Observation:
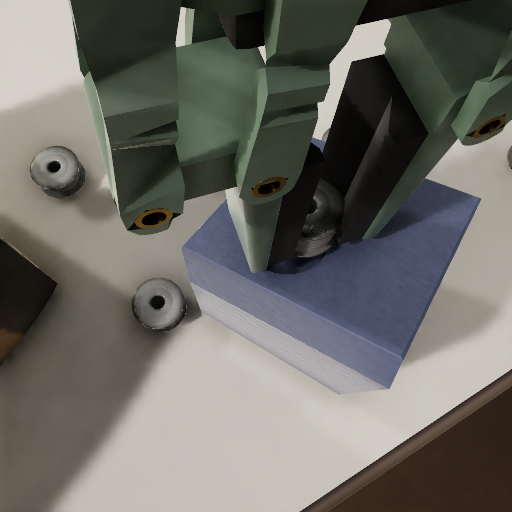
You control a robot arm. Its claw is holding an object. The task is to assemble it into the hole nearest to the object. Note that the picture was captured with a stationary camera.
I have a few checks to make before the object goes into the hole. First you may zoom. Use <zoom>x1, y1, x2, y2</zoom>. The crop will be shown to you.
<zoom>220, 140, 420, 340</zoom>
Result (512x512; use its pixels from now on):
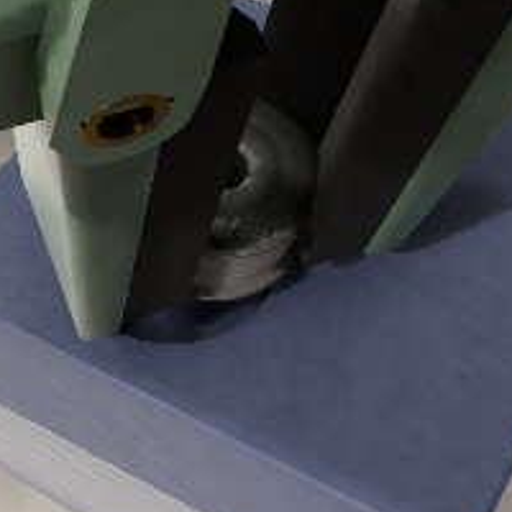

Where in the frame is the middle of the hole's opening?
(170, 257)

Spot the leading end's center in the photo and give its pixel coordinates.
(210, 219)

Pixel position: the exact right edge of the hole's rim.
(276, 262)

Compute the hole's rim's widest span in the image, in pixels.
211

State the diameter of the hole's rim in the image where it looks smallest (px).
162

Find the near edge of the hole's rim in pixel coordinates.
(164, 343)

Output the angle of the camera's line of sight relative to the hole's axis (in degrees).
40

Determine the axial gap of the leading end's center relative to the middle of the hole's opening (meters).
0.005

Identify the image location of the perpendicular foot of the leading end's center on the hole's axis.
(170, 232)

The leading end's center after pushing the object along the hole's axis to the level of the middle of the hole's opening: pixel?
(208, 244)

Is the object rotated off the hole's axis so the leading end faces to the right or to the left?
left

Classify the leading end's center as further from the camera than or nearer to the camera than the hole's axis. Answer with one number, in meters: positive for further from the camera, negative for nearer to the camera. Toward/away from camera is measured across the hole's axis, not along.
0.002

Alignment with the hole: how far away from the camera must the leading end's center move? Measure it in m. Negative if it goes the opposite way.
-0.002

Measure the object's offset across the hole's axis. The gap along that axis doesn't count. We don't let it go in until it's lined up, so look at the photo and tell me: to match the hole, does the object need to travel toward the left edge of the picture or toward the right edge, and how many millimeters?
Toward the left edge, 4 mm

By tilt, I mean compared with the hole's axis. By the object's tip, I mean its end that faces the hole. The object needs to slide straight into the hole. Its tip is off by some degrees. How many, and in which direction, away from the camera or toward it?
11 degrees, away from the camera.

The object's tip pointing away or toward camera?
away
